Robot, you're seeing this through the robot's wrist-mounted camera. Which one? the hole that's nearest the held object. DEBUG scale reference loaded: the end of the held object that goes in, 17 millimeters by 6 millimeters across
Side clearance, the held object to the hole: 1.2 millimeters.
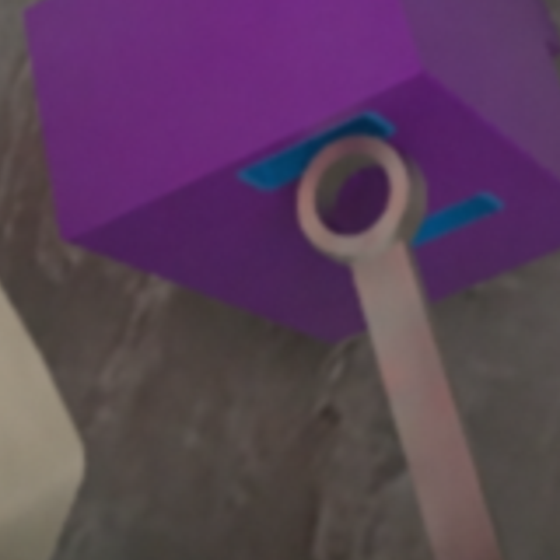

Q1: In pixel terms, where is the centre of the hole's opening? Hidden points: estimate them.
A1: [316, 152]

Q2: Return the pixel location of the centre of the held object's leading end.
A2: [344, 144]

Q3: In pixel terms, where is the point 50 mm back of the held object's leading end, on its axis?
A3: [458, 516]

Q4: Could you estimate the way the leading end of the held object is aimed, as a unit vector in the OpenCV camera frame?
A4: [-0.25, -0.81, 0.53]

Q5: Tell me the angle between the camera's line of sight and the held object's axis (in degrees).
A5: 64°

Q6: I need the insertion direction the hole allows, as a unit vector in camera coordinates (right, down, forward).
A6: [-0.24, -0.82, 0.52]

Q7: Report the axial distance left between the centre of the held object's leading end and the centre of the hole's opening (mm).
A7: 0.7 mm

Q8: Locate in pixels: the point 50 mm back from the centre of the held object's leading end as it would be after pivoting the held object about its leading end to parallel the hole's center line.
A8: [453, 519]

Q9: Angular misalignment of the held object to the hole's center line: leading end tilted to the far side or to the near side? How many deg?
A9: Far side, 1°

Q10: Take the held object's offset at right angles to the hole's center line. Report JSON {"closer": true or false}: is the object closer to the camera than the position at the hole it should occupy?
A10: {"closer": true}

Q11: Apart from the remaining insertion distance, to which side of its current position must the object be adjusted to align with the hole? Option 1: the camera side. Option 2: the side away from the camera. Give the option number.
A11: 2

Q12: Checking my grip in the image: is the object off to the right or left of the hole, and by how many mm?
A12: Right, 3.9 mm

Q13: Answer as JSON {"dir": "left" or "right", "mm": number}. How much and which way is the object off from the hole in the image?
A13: {"dir": "right", "mm": 3.9}

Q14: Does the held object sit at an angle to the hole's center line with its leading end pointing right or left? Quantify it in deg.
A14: Left, 1°

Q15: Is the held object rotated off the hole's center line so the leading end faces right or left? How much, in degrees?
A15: Left, 1°
